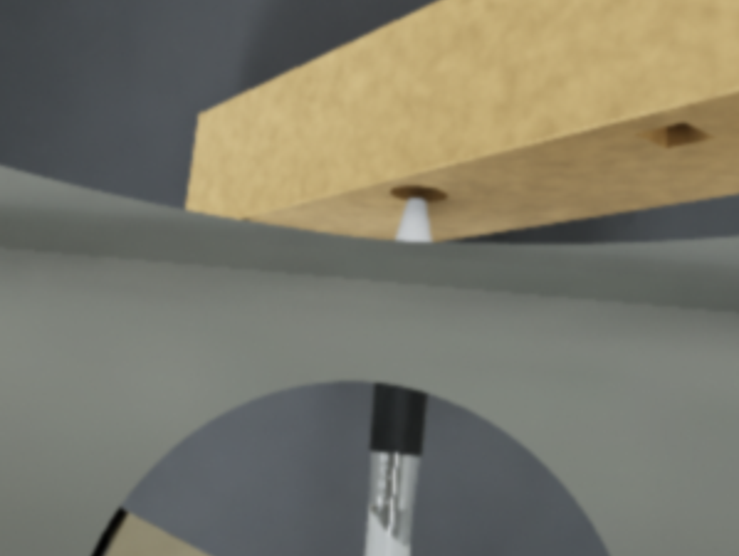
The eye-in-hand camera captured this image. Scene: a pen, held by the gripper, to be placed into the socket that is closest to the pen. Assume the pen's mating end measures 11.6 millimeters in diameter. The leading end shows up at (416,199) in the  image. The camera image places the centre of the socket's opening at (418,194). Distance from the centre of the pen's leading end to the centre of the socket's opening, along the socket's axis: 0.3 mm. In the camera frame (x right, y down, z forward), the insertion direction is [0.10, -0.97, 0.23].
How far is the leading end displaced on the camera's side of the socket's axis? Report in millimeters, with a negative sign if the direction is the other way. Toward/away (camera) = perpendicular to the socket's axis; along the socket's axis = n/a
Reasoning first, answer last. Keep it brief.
Leading end at (416,199), socket at (418,194)
Gap along the axis ≈ 0.3 mm
Pushed straight in, it lands at (417,198)
Its miss has a component of 4.2 px away from the camera
Scale that way ≈ 1.25 px/mm
Offset = 4.2 / 1.25 = 3.4 mm
Answer: -3.4

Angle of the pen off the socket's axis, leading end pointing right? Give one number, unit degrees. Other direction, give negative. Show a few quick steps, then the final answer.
Leading end at (416,199)
50 mm back along its center line: (396,437)
If it were straight, that would be at (397,437)
The difference has a component of 1.0 px left
At about 4.95 px/mm, that's 1.0 / 4.95 = 0.2 mm
Its rear end leans asin(0.2 / 50) = 0° that way
Answer: 0

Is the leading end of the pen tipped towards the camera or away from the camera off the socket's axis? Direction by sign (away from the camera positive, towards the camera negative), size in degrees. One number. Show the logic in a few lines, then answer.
If it were straight, the pen would be seen about 75° from end-on
It's seen about 76° from end-on
Its rear end leans 76 - 75 = 1° away from the camera, so its leading end points towards the camera
Answer: -1
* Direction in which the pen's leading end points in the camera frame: [0.10, -0.97, 0.21]
